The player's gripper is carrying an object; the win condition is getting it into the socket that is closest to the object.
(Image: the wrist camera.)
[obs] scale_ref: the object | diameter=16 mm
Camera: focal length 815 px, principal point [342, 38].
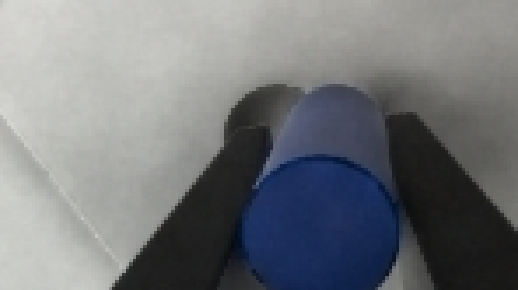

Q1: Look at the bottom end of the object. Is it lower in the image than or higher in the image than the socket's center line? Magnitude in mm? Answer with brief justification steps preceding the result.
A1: Leading end at [335, 134], socket at [277, 137]
Gap along the axis ≈ 4.7 mm
Pushed straight in, it lands at [332, 129]
Its miss has a component of 7.1 px up in the image
Scale that way ≈ 6.03 px/mm
Offset = 7.1 / 6.03 = 1.2 mm
Answer: Higher, 1.2 mm
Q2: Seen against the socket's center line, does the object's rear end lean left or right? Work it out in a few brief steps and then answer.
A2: Leading end at [335, 134]
30 mm back along its center line: [328, 184]
If it were straight, that would be at [366, 175]
The difference has a component of 38.1 px left
At about 8.06 px/mm, that's 38.1 / 8.06 = 4.7 mm
Its rear end leans asin(4.7 / 30) = 9° that way, so its leading end points right
Answer: Left
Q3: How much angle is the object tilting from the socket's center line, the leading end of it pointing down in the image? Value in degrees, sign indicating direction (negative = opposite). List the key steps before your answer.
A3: Leading end at [335, 134]
30 mm back along its center line: [328, 184]
If it were straight, that would be at [366, 175]
The difference has a component of 8.6 px down in the image
At about 8.04 px/mm, that's 8.6 / 8.04 = 1.1 mm
Its rear end leans asin(1.1 / 30) = 2° that way, so its leading end points up in the image
Answer: -2
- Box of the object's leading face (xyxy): [285, 84, 385, 182]
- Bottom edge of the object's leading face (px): [335, 183]
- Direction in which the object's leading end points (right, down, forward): [0.02, -0.09, 1.00]
